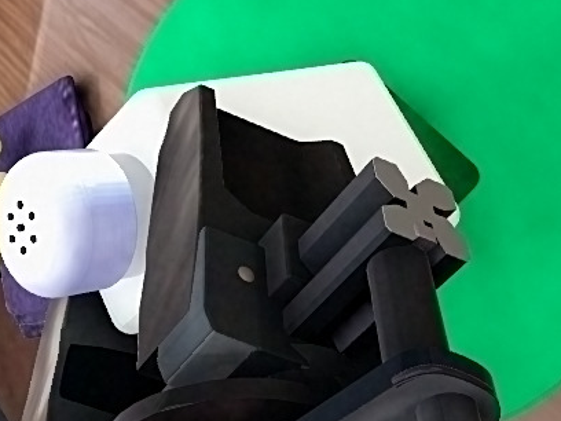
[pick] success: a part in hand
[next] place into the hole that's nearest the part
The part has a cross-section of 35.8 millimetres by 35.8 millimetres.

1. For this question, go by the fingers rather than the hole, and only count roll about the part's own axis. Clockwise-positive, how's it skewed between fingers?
+7°
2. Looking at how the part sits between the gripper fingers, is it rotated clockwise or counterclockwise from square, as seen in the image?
Clockwise
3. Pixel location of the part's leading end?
(357, 185)
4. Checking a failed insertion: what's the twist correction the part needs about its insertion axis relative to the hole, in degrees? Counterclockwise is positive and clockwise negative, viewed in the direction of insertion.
11°
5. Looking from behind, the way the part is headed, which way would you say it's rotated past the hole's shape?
Clockwise.
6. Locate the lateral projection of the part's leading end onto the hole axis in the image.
(339, 185)
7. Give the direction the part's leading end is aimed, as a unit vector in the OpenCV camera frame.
[0.75, -0.04, 0.66]
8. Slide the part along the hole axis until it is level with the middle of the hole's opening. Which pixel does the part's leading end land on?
(373, 177)
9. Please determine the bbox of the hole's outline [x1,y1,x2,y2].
[239, 52, 486, 301]
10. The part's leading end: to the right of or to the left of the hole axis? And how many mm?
right, 3.6 mm
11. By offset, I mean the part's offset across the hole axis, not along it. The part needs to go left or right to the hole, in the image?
Left
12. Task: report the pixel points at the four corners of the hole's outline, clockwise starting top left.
(350, 52), (486, 175), (363, 301), (239, 179)
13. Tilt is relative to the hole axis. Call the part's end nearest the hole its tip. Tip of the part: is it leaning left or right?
Right.
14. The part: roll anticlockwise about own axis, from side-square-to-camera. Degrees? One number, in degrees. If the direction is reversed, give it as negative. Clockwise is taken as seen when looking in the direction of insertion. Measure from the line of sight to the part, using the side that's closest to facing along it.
27
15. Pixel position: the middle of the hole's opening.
(356, 177)
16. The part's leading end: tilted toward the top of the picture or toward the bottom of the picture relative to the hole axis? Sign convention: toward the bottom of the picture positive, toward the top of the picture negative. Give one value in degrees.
0
